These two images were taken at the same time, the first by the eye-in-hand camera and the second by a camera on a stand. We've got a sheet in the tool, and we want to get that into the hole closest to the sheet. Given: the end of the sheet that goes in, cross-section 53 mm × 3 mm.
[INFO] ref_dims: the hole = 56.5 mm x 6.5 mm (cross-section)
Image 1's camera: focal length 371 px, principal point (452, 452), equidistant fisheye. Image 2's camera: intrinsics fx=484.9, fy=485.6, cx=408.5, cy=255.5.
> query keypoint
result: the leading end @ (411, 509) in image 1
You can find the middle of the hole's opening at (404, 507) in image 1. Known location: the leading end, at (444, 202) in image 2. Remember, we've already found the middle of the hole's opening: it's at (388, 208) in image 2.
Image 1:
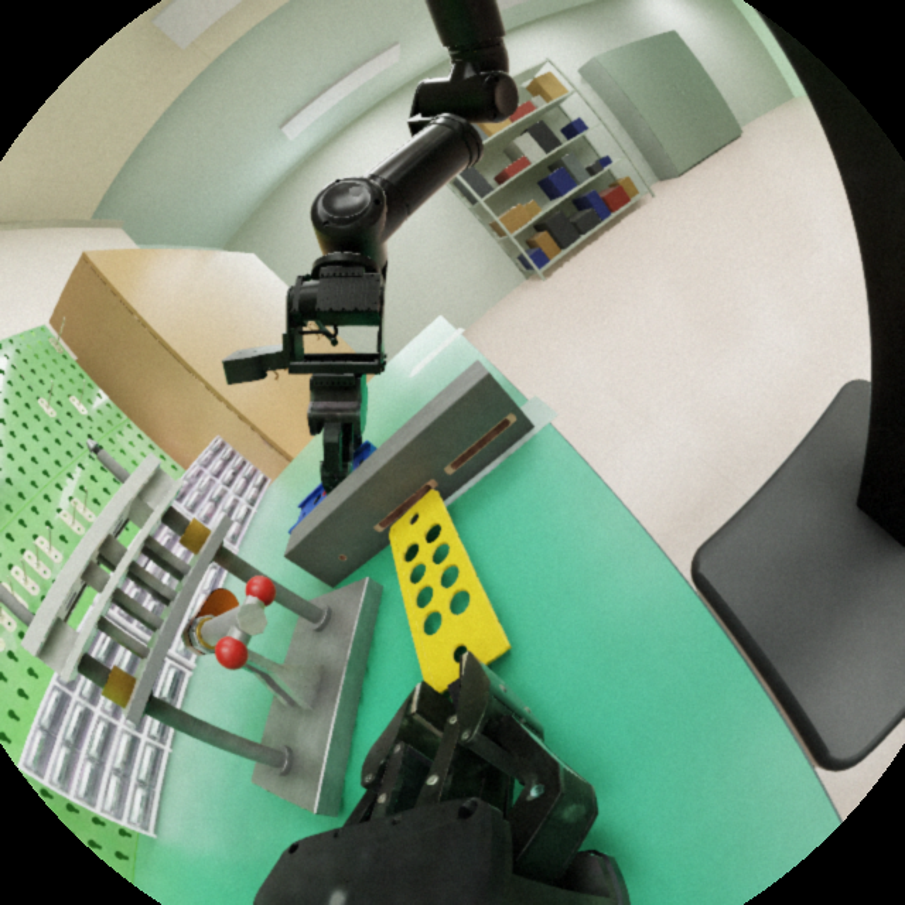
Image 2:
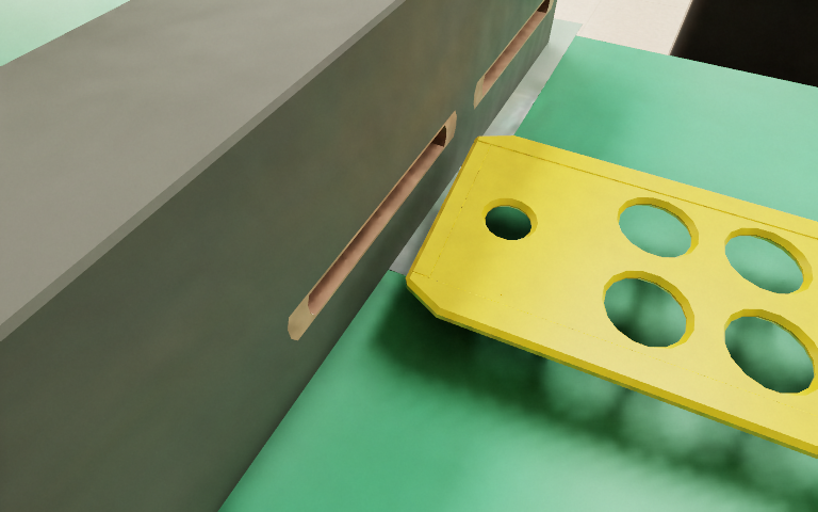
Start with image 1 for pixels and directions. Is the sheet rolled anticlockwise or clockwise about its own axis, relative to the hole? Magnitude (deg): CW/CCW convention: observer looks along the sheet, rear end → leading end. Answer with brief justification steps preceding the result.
Across its leading end, its midline runs from (391, 527) to (432, 489)
Matched to the hole, that would run from (391, 527) to (432, 489)
So it's rolled about 0°
Answer: 0 deg
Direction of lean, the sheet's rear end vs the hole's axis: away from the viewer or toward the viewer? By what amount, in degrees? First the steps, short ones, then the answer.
If it were straight, the sheet would be seen about 36° from end-on
It's seen about 36° from end-on
Its rear end leans 36 - 36 = 0°
Answer: 0 deg
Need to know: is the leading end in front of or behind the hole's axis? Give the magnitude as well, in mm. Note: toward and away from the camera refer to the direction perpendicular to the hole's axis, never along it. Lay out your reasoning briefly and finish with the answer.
Image 1: leading end at (411, 509), hole at (404, 507)
Image 2: leading end at (444, 202), hole at (388, 208)
Let g be the gap along the axis, d the offset away from image 1's camera, and s the offset to the right in image 1
s ≈ 5.2 mm
In image 1 it looks 1.8 mm out along the axis: 0.59 g + 0.81 d - 0.01 s = 1.8
In image 2 it looks 10.6 mm out along the axis: 0.92 g + 0.06 d + 0.38 s = 10.6
Solving: g = 9.7 mm, d = -4.8 mm
Answer: 4.8 mm in front
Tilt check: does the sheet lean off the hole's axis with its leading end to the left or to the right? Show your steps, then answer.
Leading end at (411, 509)
50 mm back along its center line: (424, 550)
If it were straight, that would be at (415, 552)
The difference has a component of 9.6 px to the right
At about 1.5 px/mm, that's 9.6 / 1.5 = 6.4 mm
Its rear end leans asin(6.4 / 50) = 7° that way, so its leading end points to the left
Answer: Left
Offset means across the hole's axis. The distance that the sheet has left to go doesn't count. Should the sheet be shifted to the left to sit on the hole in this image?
Yes
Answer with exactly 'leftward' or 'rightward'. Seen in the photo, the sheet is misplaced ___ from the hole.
rightward
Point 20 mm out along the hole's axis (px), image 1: (405, 522)
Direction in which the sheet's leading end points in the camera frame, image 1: [-0.27, -0.43, 0.86]
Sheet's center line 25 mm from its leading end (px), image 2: (561, 239)
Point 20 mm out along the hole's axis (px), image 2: (476, 241)
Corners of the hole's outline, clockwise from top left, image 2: (446, 122), (445, 144), (312, 319), (305, 299)
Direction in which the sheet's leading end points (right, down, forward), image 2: [-0.93, -0.32, 0.20]
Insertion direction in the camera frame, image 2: [-0.88, -0.36, 0.31]
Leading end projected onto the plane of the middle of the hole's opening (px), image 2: (404, 187)
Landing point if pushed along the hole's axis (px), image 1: (410, 501)
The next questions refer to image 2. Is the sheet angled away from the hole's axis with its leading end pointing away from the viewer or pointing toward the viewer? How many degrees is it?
7 deg toward
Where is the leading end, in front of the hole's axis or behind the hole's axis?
Behind
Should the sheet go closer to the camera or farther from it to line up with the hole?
Closer
